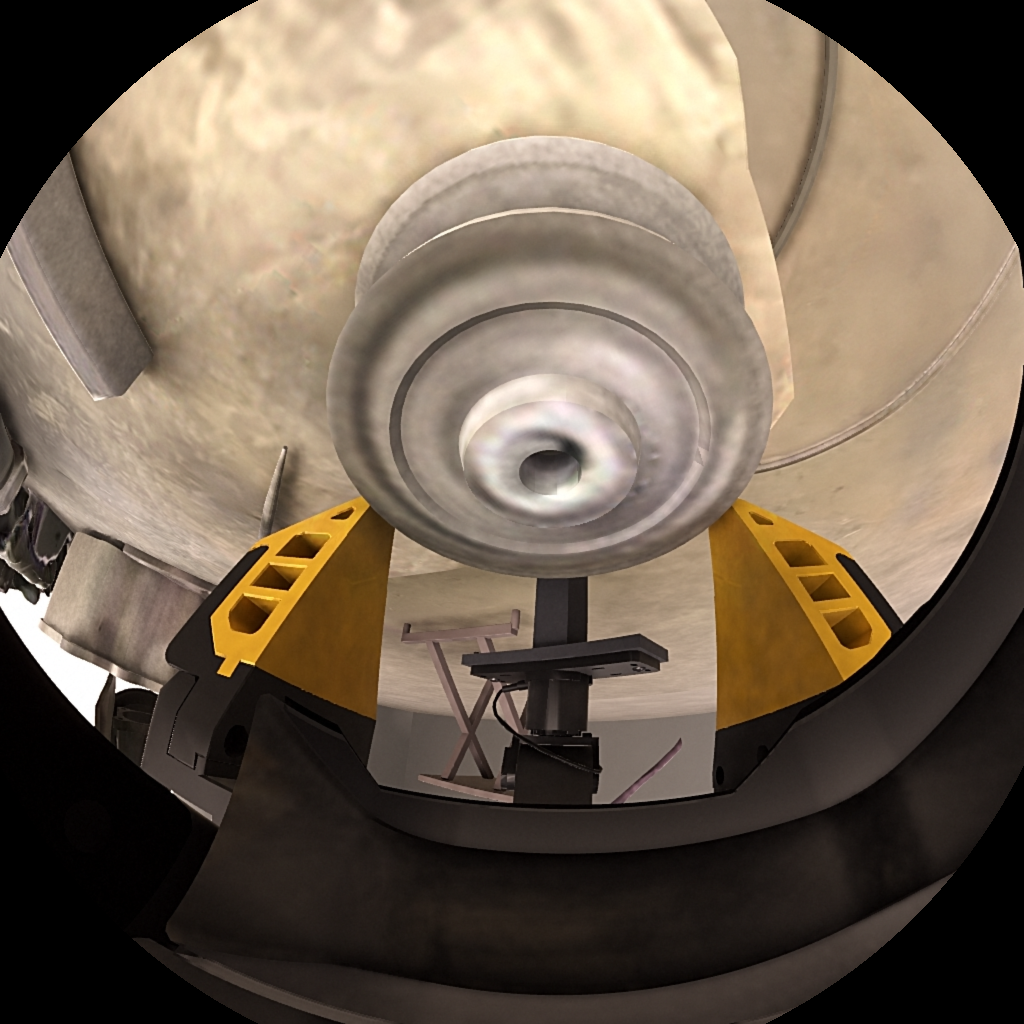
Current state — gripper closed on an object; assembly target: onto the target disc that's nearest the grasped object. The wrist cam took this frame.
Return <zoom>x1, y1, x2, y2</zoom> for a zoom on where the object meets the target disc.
<zoom>240, 0, 830, 590</zoom>
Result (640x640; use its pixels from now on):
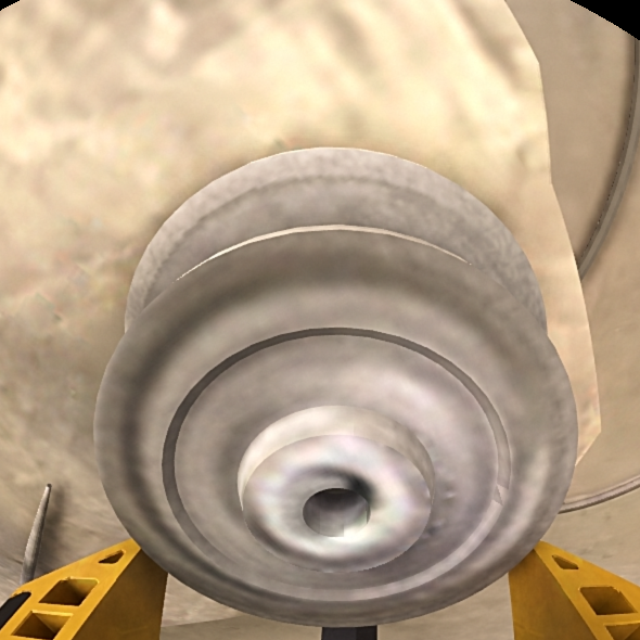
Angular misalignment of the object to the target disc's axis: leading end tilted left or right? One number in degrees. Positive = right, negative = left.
-1.2
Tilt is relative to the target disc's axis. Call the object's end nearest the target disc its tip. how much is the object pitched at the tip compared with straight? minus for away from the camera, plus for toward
-7.7°
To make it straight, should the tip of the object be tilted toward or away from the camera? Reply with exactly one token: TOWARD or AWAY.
TOWARD
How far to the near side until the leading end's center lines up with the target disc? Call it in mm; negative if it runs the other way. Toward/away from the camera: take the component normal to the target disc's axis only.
10
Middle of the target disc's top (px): [335, 377]
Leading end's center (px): [336, 470]
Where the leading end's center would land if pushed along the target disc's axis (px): [337, 412]
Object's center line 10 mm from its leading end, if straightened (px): [335, 507]
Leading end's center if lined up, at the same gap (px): [333, 433]
